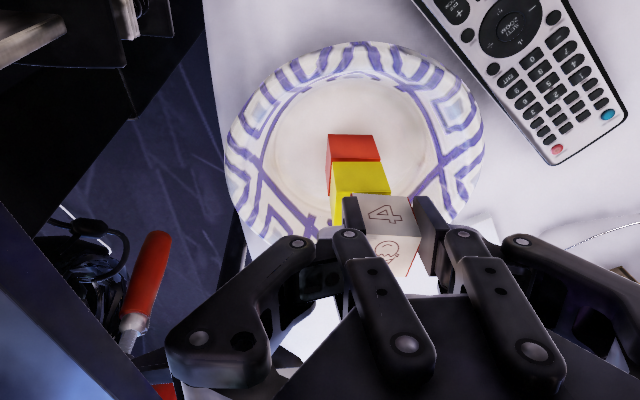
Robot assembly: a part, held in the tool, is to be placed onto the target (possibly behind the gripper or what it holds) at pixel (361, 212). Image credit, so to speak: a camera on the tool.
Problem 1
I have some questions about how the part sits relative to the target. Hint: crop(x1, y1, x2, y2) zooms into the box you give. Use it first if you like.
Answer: crop(290, 140, 440, 290)
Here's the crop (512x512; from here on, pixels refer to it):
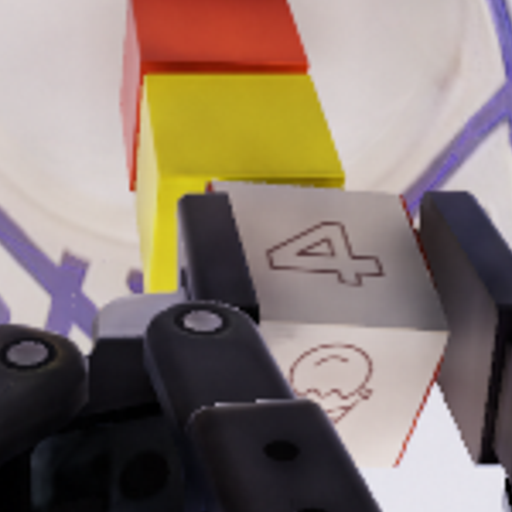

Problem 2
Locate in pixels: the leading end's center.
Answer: x=284, y=256

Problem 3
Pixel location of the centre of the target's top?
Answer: x=243, y=248

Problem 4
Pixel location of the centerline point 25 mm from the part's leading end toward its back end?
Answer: x=314, y=377

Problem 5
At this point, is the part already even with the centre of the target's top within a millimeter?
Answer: no

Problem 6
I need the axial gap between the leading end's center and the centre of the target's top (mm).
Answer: 7.6 mm

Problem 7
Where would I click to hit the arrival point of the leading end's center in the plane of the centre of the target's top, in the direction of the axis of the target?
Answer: x=276, y=224

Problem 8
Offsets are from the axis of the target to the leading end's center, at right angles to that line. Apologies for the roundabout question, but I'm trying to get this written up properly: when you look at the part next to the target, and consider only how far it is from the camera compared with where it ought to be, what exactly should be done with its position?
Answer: Move it farther from the camera

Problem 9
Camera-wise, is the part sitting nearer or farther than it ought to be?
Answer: nearer

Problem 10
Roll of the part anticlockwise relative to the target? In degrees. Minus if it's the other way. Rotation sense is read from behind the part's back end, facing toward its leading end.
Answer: -5

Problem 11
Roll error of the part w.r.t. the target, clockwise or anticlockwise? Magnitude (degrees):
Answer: clockwise, 5 degrees

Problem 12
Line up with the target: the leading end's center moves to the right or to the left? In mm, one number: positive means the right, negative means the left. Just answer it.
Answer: -5.8

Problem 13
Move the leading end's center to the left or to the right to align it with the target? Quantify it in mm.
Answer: left, 5.8 mm

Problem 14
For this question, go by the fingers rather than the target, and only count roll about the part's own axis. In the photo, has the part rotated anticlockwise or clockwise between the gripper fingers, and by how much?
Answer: It has rotated 7° clockwise between the fingers.

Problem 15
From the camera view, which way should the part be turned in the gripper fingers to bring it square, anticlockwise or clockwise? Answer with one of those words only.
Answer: anticlockwise

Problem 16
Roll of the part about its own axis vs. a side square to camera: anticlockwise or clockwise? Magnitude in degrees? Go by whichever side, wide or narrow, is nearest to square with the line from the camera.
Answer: clockwise, 23 degrees

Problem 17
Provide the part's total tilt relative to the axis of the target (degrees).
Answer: 1 degree
